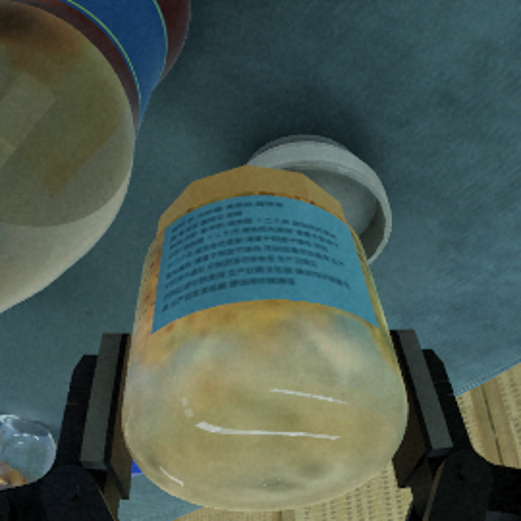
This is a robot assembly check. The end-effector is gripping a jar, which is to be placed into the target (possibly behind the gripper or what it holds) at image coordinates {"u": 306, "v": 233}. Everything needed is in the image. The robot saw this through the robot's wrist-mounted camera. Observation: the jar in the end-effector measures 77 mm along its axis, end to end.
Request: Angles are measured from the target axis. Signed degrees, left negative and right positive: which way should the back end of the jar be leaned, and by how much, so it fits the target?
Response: -4°

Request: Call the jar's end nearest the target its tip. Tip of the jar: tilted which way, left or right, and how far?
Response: 4° to the left

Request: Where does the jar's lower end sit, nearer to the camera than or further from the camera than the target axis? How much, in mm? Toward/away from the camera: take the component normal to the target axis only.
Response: 25.1 mm nearer

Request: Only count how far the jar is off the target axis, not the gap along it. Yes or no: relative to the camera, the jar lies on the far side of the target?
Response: No

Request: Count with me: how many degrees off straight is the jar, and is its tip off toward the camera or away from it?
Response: 5 degrees, away from the camera.

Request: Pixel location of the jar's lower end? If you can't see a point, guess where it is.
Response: [253, 249]

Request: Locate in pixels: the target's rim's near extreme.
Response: [306, 168]

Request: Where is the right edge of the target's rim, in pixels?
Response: [385, 230]

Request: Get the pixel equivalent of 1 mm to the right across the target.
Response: 2.5

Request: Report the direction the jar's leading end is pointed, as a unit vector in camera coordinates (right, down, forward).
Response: [-0.07, -0.68, 0.73]

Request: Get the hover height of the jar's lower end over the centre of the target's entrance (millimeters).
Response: 32.2

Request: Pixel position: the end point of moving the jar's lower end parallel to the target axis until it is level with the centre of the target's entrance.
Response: [254, 186]

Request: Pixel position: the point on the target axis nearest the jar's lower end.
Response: [312, 295]

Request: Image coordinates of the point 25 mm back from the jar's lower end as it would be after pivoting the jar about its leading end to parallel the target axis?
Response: [252, 312]
